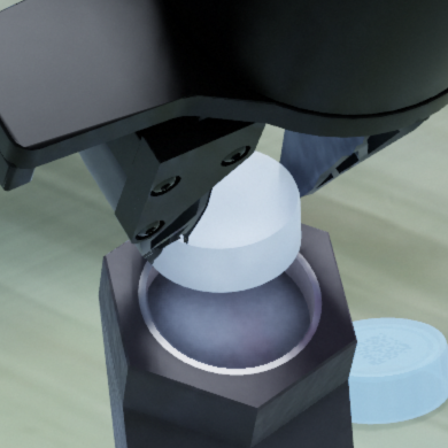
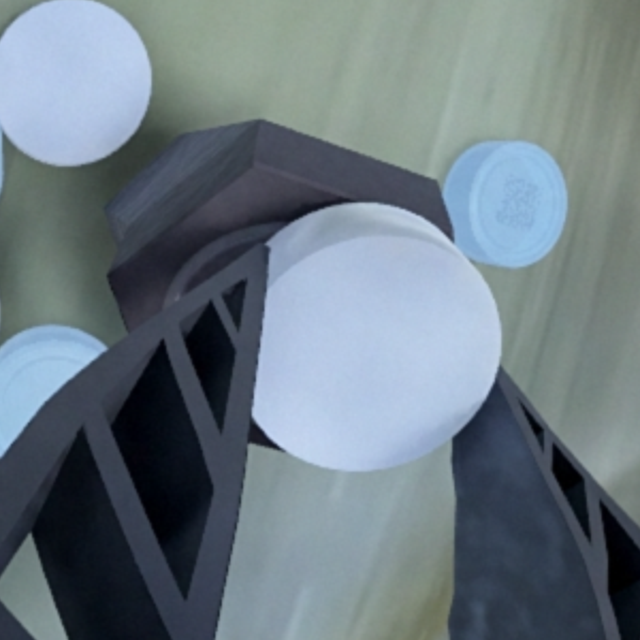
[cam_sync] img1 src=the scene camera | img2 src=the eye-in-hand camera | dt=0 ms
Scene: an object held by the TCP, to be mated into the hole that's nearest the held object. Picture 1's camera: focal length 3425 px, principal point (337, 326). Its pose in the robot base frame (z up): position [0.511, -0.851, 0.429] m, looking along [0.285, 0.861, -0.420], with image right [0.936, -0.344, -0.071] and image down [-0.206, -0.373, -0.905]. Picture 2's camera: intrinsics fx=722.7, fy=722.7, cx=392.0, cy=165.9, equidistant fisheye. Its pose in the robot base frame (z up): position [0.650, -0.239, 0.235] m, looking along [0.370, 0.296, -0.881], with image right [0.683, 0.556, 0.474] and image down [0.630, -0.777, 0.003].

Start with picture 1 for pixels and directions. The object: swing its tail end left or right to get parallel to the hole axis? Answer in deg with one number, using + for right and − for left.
9

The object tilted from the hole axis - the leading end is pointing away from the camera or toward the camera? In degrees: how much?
Toward, 11°

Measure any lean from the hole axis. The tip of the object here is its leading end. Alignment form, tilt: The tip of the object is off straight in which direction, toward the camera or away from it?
The tip is off straight by 11° toward the camera.

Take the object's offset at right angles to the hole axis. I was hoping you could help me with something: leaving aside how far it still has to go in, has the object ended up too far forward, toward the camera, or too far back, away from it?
back
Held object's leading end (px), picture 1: (222, 240)
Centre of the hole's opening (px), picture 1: (230, 297)
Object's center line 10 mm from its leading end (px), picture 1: (221, 203)
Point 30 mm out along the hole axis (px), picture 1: (245, 212)
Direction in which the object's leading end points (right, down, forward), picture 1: [0.00, 0.72, 0.69]
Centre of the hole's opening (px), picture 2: (293, 337)
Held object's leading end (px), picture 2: (355, 320)
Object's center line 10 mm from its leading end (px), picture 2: (371, 355)
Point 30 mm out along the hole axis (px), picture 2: (290, 504)
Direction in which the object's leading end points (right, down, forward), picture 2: [-0.23, -0.22, 0.95]
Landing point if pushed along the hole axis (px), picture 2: (353, 298)
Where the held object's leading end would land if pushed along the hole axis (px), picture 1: (220, 254)

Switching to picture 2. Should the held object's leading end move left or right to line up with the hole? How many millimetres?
Left, 9 mm

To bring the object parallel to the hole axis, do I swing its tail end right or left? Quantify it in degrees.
Left, 8°

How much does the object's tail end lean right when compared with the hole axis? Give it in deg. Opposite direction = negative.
8
